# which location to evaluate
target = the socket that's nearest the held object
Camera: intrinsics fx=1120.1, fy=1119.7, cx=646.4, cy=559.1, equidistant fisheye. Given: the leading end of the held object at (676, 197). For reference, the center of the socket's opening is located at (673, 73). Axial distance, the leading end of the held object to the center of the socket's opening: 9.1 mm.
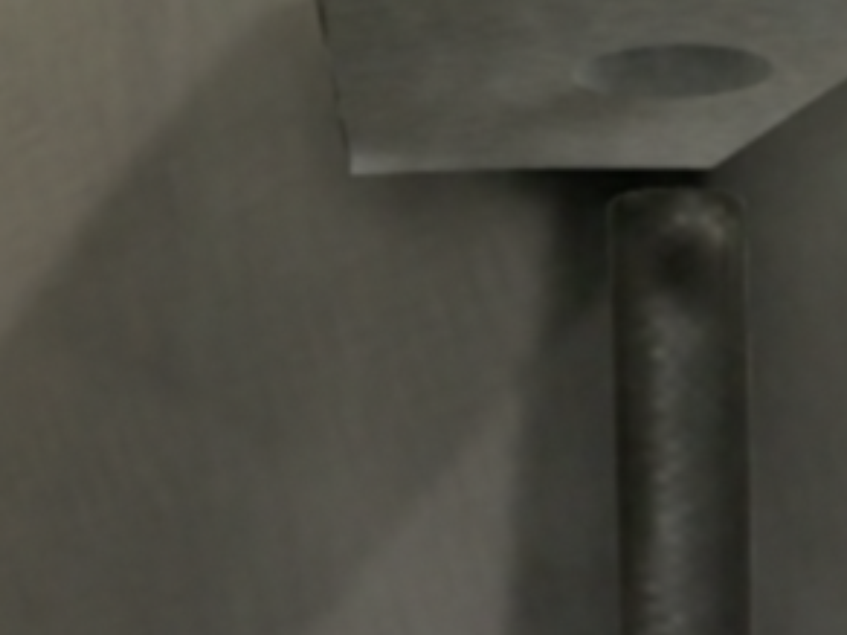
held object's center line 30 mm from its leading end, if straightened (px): (689, 572)
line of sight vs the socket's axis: 74 degrees
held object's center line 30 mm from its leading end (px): (685, 573)
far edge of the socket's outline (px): (674, 98)
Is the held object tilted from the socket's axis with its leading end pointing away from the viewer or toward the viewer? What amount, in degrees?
0 degrees
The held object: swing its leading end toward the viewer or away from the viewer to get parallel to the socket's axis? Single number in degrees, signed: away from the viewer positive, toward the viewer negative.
0
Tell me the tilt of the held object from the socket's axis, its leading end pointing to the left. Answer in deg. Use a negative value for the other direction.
-1
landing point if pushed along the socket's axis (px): (671, 87)
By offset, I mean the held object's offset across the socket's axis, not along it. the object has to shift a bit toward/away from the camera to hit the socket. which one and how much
toward, 4 mm
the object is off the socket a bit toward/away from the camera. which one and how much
away, 4 mm
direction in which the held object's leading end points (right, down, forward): [-0.03, -0.99, -0.15]
